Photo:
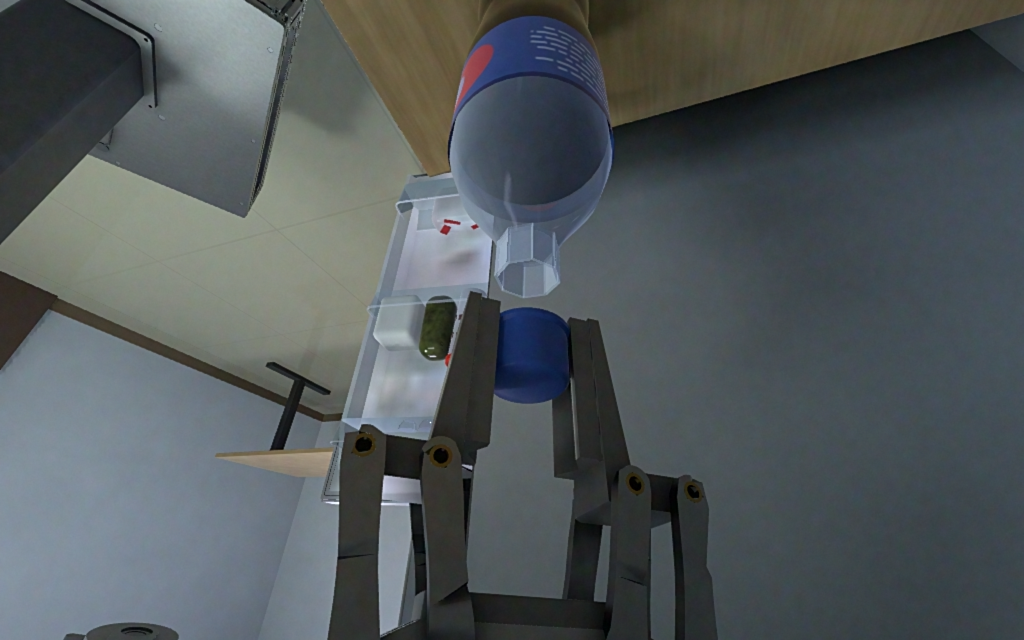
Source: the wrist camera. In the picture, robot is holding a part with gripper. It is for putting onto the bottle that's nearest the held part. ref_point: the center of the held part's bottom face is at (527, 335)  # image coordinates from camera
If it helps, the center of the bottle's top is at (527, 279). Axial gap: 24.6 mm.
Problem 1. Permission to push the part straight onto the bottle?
Not yet. Swing the part's tail end 8° farther from the camera, pivoting on its leading end. Shift the part 3.9 mm closer to the camera. Then guide it straight on.
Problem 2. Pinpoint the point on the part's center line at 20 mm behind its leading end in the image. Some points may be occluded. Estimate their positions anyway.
(526, 379)
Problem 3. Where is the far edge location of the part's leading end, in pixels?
(526, 358)
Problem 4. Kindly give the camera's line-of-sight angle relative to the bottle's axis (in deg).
53°
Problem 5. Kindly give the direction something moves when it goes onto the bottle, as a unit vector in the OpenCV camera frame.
[0.04, -0.85, 0.52]
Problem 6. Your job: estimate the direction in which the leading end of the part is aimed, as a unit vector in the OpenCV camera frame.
[0.04, -0.78, 0.63]
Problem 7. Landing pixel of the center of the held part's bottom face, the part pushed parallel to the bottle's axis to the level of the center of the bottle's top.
(528, 285)
